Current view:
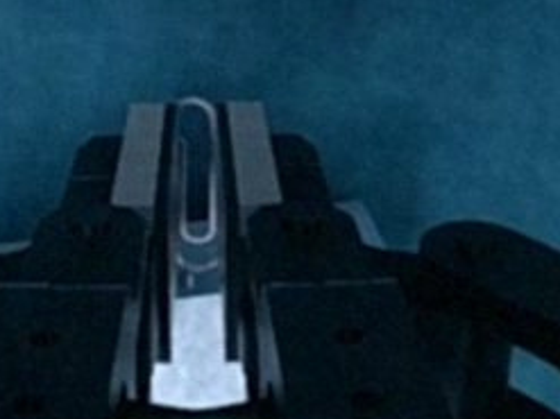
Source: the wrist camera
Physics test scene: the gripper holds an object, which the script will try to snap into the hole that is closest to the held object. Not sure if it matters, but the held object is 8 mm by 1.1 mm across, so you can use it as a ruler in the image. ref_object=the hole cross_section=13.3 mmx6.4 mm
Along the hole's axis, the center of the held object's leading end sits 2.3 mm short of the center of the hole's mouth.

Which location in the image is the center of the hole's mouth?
(151, 284)

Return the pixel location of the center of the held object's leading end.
(198, 271)

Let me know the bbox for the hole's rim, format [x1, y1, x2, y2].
[108, 271, 193, 298]

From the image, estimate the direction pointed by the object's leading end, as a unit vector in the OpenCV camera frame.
[0.01, 0.98, 0.18]

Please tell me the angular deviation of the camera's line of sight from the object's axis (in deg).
66°

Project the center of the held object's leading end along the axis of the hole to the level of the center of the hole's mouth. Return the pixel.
(199, 284)

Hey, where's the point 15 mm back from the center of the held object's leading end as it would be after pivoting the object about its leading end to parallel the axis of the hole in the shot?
(186, 182)

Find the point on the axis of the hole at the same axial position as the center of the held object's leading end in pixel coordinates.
(149, 271)

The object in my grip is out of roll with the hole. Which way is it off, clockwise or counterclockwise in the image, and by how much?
Clockwise, by 10°.

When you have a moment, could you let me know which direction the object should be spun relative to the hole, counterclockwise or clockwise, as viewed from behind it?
Counterclockwise

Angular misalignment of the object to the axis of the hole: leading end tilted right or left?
Left

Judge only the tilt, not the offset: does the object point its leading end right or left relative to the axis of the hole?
Left

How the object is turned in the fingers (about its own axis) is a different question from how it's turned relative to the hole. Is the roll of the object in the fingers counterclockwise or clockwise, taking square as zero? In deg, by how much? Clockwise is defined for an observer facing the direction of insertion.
Clockwise, 7°

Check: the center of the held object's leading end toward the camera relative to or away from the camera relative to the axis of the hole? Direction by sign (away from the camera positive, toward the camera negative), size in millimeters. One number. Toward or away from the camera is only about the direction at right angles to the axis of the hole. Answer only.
-2.2

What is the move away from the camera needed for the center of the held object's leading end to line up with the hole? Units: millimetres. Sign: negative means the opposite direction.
2.2
